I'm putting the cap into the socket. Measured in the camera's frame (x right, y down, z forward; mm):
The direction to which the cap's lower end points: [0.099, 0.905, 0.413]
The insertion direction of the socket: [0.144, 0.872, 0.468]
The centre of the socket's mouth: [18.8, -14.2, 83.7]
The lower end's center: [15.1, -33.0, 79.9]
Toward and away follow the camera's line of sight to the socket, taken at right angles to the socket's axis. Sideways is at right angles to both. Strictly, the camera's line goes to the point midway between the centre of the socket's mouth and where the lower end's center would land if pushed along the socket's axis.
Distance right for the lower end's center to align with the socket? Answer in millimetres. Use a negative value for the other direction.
1.9
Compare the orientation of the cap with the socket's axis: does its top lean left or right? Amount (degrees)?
right, 2°
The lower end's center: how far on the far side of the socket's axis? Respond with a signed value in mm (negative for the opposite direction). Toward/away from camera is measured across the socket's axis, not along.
5.3
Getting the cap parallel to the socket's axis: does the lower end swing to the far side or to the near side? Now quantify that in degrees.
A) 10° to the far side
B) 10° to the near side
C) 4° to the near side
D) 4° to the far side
D
